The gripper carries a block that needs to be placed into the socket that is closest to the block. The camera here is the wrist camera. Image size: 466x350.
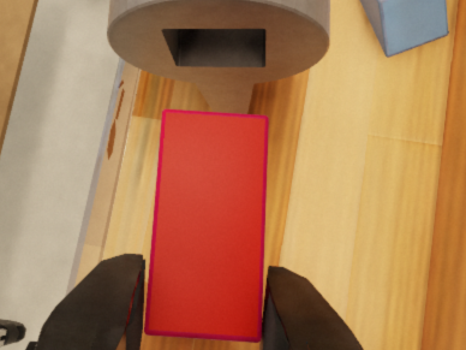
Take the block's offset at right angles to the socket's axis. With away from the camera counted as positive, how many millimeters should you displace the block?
2.7 mm
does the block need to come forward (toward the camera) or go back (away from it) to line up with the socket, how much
back, 2.7 mm
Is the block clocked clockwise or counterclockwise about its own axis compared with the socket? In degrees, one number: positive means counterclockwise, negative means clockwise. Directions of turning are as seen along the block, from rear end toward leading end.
-8
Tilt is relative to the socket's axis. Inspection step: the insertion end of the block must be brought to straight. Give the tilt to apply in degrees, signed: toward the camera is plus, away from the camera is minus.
3°
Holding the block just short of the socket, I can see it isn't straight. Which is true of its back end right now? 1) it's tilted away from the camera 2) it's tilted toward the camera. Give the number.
2
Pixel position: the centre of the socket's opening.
(216, 49)
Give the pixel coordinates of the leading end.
(213, 126)
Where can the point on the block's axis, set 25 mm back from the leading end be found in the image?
(208, 209)
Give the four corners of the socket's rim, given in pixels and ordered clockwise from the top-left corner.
(160, 28), (265, 28), (265, 67), (176, 66)
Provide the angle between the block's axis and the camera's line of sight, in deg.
72
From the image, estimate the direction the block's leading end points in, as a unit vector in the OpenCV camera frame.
[0.07, -0.97, 0.24]
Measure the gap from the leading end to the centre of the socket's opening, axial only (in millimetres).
25.7
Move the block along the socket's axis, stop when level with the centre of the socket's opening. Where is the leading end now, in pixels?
(217, 46)
